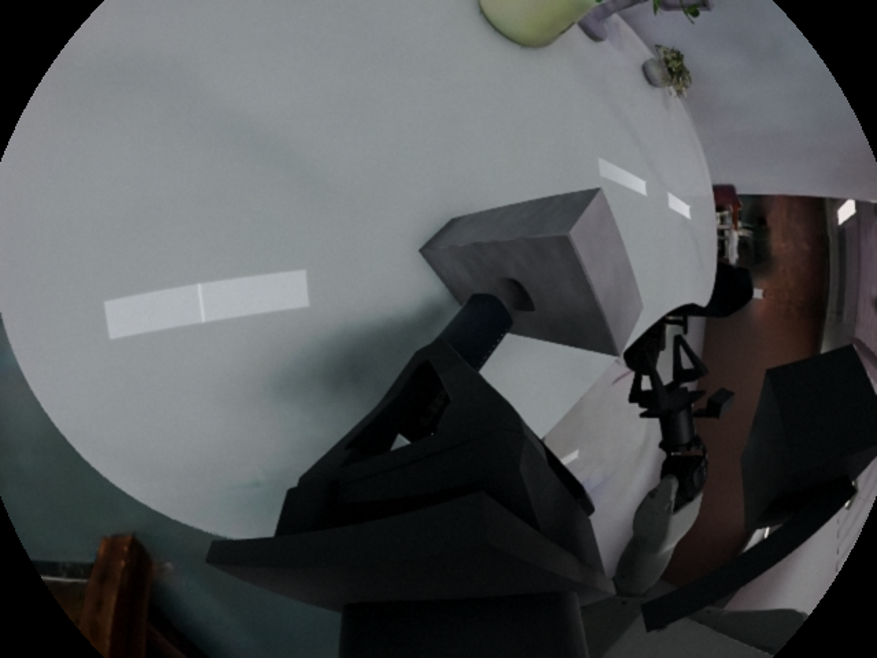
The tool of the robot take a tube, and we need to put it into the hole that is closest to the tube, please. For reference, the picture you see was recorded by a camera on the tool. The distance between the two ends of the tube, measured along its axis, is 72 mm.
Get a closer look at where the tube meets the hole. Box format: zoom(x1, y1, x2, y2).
zoom(360, 260, 590, 490)
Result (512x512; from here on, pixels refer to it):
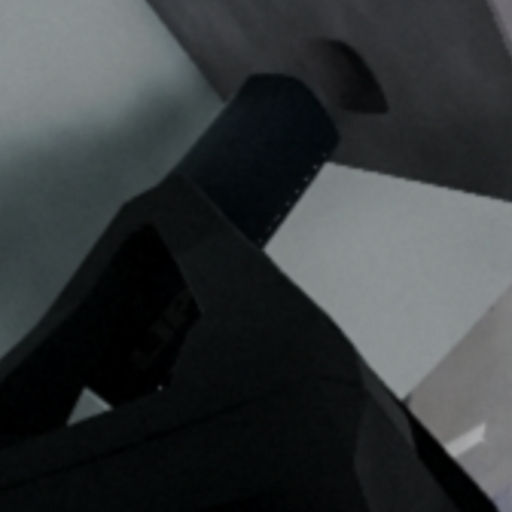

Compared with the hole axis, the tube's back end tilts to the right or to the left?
Right

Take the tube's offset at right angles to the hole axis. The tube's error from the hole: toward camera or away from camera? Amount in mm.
Away from camera, 4.3 mm.

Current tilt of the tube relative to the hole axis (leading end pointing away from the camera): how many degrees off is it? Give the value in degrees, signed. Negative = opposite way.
4

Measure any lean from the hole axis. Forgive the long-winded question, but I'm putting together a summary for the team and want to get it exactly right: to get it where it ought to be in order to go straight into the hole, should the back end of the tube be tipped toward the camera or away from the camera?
Away
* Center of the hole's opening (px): [342, 77]
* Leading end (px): [296, 109]
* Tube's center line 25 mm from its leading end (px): [229, 196]
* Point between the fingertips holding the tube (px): [195, 228]
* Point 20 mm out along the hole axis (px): [289, 144]

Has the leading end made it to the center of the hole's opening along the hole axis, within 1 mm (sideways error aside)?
No
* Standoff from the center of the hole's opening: 11.1 mm
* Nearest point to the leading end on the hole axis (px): [314, 113]
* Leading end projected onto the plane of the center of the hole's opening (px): [324, 74]
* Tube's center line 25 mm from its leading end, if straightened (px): [224, 196]
